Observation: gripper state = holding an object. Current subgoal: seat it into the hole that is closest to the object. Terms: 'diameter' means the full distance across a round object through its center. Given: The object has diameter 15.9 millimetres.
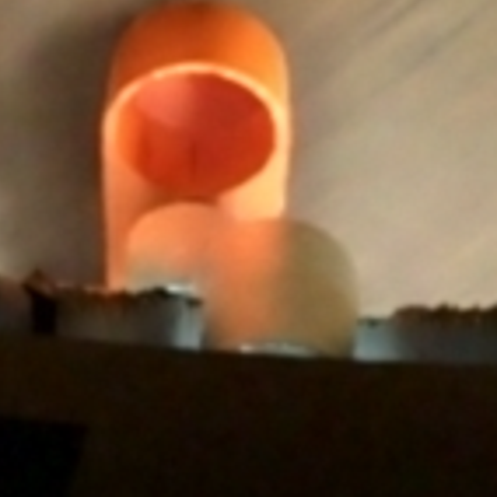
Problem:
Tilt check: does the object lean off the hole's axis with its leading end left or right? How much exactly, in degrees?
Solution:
Right, 2°
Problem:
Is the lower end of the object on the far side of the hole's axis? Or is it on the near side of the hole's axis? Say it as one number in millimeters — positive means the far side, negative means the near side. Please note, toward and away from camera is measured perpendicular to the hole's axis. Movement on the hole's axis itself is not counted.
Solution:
8.1
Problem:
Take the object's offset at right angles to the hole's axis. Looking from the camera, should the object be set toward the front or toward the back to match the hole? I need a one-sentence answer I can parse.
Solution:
It should be set toward the front.
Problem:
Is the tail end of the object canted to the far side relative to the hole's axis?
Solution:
No
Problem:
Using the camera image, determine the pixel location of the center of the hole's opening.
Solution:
x=195, y=135
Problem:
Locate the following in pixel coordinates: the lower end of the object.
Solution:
x=275, y=286
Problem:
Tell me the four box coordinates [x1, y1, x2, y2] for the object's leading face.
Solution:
[193, 214, 358, 353]
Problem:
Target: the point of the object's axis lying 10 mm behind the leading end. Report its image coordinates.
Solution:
x=275, y=344
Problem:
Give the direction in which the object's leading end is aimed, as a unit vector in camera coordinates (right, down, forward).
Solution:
[0.05, -0.30, 0.95]
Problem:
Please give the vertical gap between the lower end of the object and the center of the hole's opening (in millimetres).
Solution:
12.9 mm
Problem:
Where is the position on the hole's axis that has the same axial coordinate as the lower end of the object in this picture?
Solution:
x=191, y=224
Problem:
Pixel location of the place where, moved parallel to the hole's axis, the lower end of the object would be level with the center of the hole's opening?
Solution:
x=274, y=196
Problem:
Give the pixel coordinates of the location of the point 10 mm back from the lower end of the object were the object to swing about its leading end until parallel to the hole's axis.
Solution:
x=277, y=365
